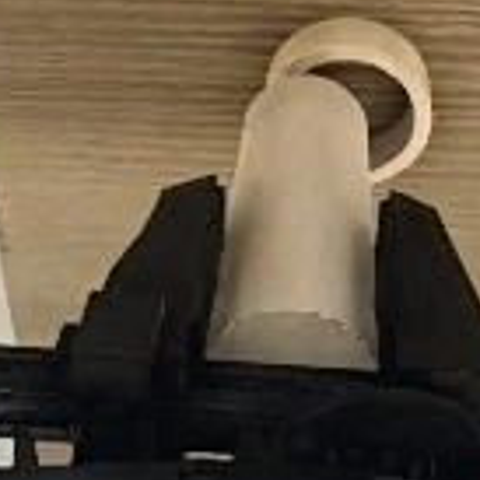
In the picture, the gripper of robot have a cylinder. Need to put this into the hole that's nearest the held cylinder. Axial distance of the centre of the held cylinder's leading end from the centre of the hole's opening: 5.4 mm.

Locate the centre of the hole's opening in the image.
(346, 119)
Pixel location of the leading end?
(305, 130)
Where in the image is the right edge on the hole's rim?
(415, 123)
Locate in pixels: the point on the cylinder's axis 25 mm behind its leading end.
(302, 182)
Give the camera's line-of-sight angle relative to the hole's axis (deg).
33
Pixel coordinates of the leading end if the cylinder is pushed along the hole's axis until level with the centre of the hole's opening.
(306, 118)
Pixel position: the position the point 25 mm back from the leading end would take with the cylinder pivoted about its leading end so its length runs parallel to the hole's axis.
(300, 194)
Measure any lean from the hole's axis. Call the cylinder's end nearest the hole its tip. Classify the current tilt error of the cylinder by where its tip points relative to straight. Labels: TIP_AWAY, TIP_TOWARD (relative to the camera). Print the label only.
TIP_AWAY
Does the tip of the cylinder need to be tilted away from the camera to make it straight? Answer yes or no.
no
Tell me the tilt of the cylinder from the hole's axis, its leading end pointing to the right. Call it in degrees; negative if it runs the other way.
-1
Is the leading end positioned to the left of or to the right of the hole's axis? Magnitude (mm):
9.7 mm left
